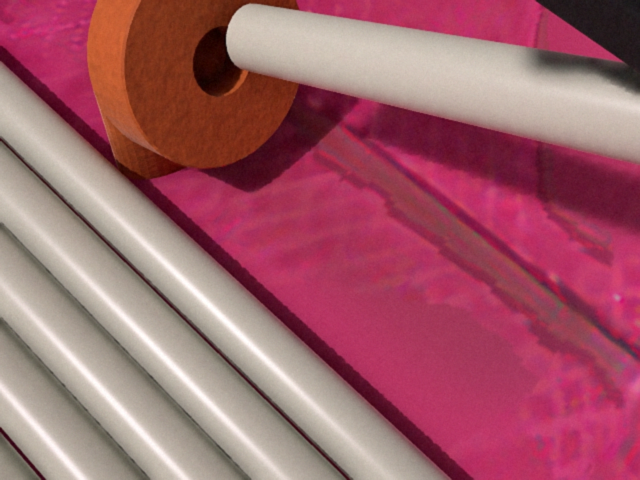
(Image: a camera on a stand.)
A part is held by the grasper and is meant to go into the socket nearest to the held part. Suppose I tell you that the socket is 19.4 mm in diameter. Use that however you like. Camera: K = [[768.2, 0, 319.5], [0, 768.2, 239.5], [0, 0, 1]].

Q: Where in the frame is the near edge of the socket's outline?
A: (193,54)
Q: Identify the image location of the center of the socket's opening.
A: (222,61)
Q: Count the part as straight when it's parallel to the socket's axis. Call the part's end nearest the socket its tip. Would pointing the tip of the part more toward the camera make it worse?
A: Yes
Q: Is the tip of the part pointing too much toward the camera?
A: Yes
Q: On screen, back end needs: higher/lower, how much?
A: Lower, 2°
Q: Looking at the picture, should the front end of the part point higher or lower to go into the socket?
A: higher
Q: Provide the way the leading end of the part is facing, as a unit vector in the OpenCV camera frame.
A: [-0.73, -0.30, 0.62]
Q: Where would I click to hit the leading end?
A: (251,37)
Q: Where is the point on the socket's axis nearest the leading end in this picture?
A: (242,68)
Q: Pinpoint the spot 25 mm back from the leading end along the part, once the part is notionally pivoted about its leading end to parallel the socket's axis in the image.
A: (313,54)
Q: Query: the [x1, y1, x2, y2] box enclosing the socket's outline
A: [192, 25, 250, 96]
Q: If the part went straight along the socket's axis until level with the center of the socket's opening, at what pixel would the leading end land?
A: (230,32)
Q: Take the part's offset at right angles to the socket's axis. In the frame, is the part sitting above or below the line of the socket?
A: Above
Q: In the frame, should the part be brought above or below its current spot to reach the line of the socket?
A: Below
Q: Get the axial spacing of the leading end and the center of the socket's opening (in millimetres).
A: 9
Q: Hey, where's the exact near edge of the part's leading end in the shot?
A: (227,29)
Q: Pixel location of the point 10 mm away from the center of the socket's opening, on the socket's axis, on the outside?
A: (244,68)
